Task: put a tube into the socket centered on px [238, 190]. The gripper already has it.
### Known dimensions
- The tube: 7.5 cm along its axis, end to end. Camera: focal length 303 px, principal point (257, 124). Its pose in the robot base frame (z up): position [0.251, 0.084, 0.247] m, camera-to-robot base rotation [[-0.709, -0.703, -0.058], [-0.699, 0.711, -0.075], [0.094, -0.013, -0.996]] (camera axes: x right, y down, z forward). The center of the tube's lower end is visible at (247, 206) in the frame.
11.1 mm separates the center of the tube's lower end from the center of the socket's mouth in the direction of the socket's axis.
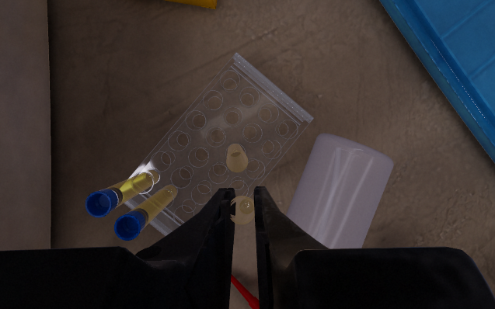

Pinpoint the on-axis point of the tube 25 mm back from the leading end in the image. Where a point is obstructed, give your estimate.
(245, 207)
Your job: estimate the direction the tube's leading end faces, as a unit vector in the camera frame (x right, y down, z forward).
[0.00, 0.24, 0.97]
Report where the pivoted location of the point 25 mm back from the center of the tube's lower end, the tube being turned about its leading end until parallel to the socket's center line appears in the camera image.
(249, 217)
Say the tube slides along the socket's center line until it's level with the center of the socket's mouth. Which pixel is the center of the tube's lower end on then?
(246, 202)
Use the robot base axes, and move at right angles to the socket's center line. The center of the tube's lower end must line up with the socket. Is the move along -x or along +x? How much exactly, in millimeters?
9.9 mm +x
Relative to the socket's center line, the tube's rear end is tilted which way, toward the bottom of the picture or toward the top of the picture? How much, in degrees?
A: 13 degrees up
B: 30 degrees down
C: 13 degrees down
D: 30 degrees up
A
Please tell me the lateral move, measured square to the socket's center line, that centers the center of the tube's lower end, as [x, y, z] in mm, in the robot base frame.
[9.9, -2.2, 0.0]
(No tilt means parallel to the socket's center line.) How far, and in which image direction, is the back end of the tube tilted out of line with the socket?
5° to the left
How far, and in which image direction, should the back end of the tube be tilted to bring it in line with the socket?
5° to the right
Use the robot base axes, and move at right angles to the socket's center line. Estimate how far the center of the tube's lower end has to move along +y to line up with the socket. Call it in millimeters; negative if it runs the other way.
-2.2
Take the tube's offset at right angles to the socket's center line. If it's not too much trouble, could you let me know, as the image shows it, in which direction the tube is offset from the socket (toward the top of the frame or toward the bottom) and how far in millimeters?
Toward the bottom of the frame, 8.5 mm
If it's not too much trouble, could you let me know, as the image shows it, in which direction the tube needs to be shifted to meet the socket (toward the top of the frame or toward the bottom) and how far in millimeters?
Toward the top of the frame, 8.5 mm
